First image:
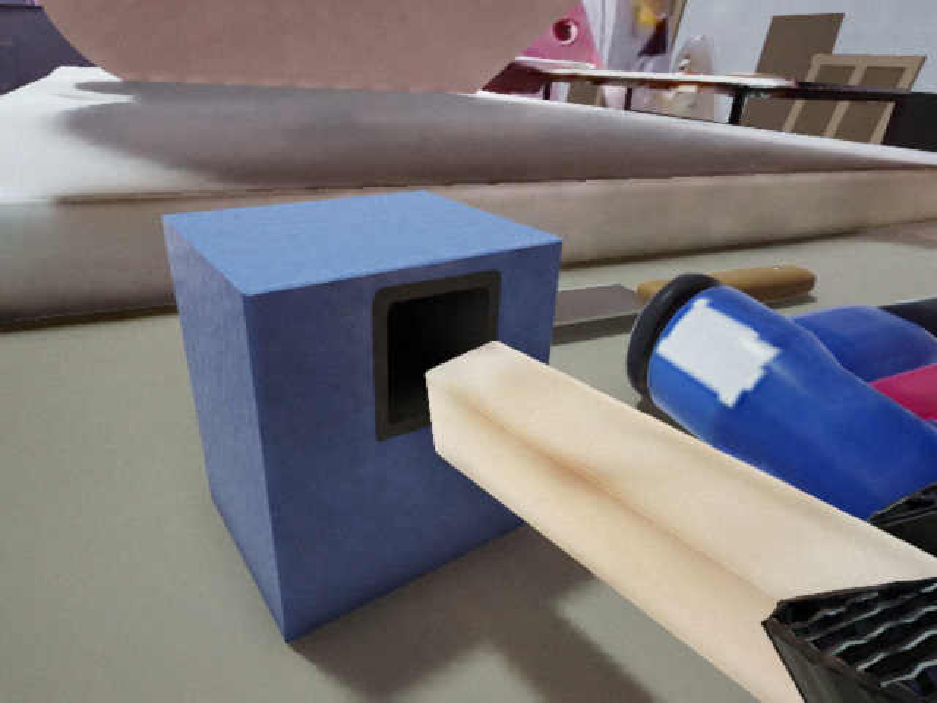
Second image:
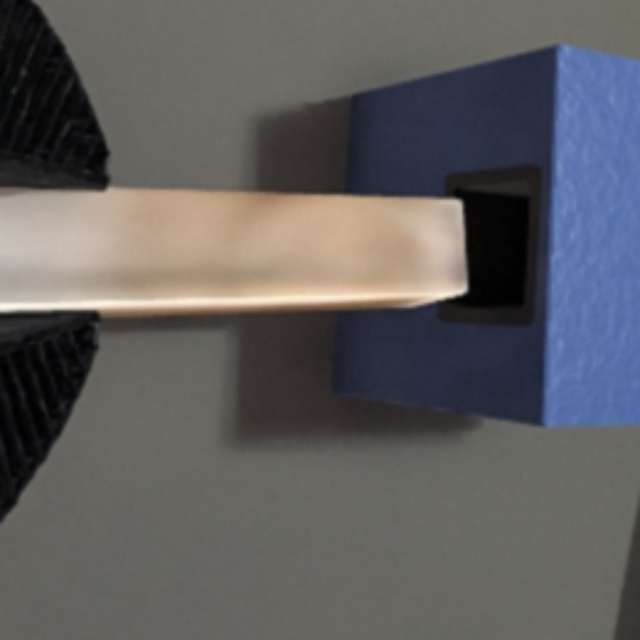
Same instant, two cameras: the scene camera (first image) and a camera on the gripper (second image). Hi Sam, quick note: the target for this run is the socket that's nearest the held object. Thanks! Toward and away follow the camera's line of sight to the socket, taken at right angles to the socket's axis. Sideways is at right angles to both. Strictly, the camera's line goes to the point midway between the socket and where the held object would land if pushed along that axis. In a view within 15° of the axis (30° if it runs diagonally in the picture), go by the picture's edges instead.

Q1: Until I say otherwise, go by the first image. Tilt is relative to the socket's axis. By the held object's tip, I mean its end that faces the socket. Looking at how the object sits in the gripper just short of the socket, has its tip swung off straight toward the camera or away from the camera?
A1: Its tip has swung 3° toward the camera.
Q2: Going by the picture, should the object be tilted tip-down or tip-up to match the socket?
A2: tip-up
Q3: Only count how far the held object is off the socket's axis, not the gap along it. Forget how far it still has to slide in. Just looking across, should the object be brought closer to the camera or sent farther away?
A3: closer
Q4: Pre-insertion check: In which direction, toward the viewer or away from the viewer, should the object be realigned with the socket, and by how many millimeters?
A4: Toward the viewer, 5.7 mm
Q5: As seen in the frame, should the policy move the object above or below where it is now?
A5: Above
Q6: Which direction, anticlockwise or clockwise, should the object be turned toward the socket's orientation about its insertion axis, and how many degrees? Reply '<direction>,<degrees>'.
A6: clockwise,9
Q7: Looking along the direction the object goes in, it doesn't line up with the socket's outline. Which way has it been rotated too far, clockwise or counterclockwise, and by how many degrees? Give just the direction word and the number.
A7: counterclockwise 9
